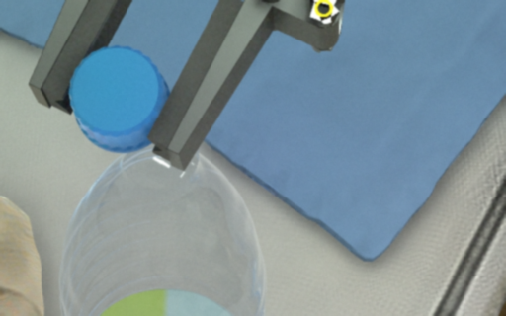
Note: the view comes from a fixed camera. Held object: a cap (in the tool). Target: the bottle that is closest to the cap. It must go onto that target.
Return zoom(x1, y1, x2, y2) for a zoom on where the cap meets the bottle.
zoom(20, 0, 240, 220)
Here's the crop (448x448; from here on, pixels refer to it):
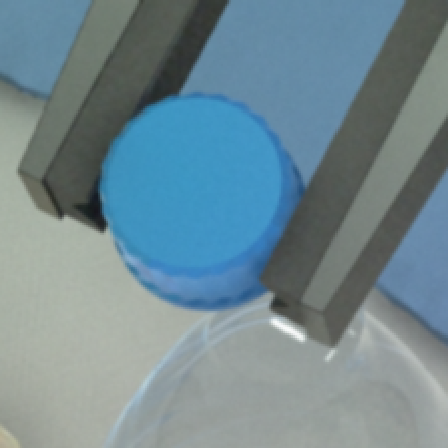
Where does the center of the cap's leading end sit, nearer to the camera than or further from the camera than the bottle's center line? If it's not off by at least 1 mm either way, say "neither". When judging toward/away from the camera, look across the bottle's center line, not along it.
Further
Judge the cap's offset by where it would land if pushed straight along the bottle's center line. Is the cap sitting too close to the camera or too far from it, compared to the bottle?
Too far
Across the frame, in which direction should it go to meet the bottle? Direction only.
right
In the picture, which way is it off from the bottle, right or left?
left
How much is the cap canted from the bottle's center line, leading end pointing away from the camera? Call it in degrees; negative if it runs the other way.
16
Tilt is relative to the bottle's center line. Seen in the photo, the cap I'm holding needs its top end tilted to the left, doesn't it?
No
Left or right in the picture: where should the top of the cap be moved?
Right
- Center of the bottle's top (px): (285, 313)
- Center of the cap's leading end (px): (210, 215)
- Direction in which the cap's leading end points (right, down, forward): [0.05, 0.23, 0.97]
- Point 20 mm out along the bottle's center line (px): (284, 252)
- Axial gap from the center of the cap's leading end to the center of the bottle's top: 9 mm
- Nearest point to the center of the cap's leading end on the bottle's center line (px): (284, 288)
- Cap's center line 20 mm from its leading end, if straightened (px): (207, 151)
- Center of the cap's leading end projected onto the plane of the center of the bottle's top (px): (212, 241)
